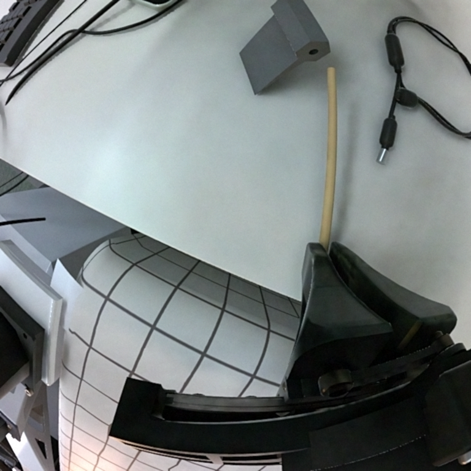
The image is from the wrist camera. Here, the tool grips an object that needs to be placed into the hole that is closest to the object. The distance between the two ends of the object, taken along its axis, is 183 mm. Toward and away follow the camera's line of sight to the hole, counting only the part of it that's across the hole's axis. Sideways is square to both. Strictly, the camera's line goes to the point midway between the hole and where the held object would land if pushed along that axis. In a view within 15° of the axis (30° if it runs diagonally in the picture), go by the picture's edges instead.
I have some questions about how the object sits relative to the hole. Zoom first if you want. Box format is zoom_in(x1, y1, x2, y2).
zoom_in(290, 40, 390, 140)
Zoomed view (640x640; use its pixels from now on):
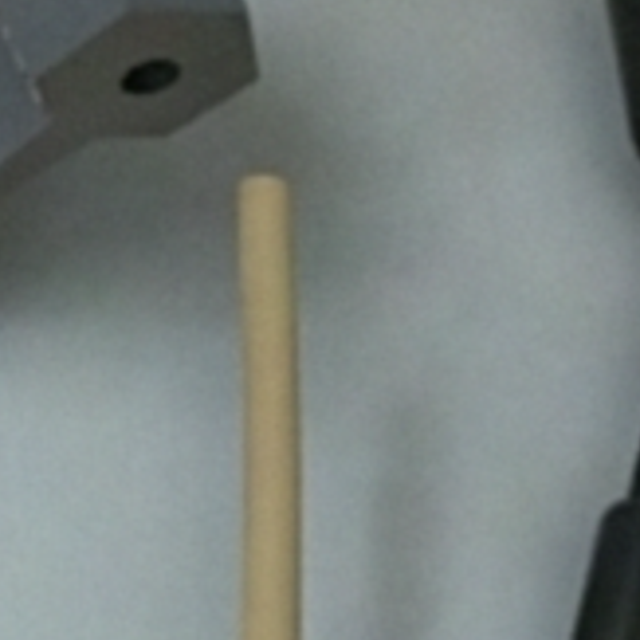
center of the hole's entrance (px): [150, 77]
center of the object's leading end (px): [263, 187]
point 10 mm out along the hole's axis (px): [197, 173]
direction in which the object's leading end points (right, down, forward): [0.05, -0.97, -0.23]
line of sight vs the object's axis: 62°
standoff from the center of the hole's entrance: 9.2 mm
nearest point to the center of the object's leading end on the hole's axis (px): [194, 165]
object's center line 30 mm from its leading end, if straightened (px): [399, 509]
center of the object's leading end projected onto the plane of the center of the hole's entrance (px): [221, 102]
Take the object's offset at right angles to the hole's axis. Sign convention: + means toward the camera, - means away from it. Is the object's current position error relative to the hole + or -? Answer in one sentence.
The error is -.
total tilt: 20°
